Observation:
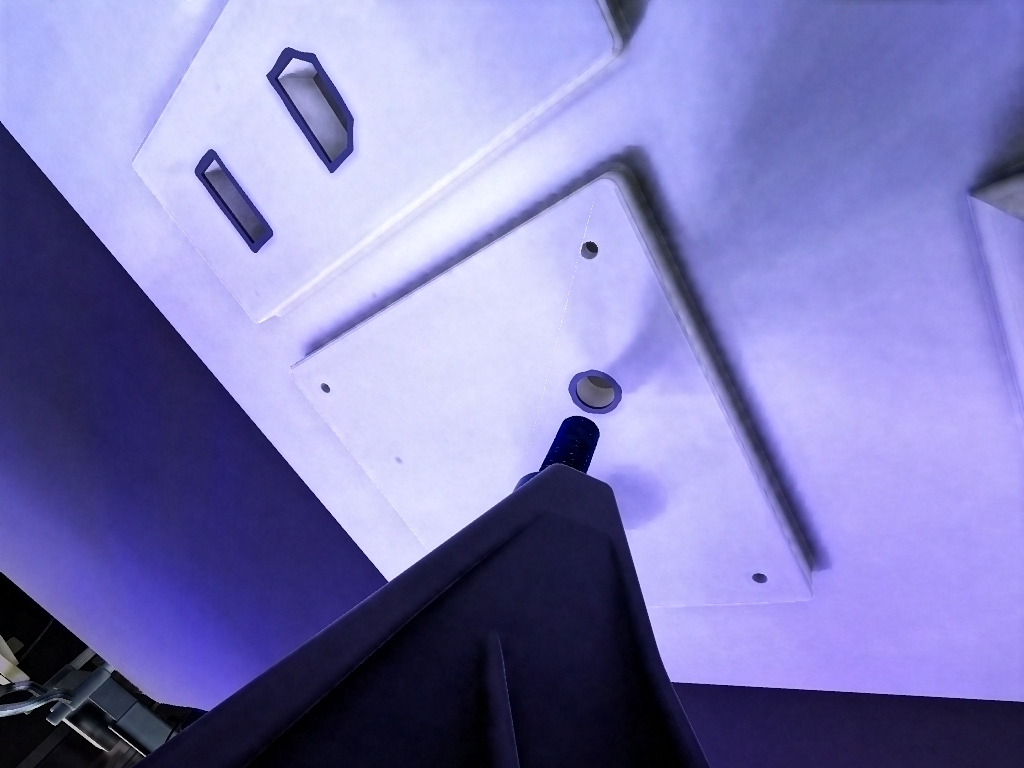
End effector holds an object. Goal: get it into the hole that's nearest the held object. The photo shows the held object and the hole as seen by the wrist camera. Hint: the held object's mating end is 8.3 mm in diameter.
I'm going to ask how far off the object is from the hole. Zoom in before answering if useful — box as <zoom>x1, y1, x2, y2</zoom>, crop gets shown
<zoom>500, 320, 660, 480</zoom>
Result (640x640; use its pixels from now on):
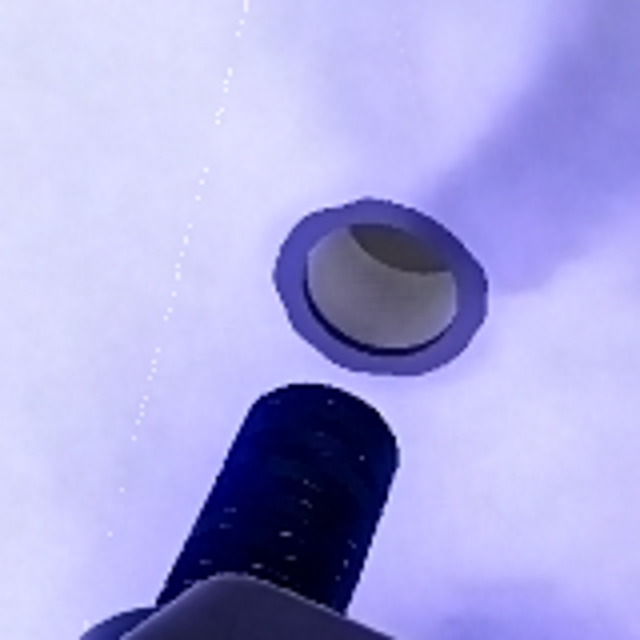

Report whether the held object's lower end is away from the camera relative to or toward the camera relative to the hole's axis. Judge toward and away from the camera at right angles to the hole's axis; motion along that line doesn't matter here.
Away

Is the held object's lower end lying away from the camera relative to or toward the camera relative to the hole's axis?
Away

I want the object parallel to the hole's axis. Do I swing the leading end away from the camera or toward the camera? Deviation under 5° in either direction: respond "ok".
ok
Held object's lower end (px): (321, 442)
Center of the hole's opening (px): (378, 291)
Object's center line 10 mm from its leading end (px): (267, 567)
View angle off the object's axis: 40°
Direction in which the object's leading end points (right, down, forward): [0.37, -0.52, 0.77]
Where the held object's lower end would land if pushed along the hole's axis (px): (376, 316)
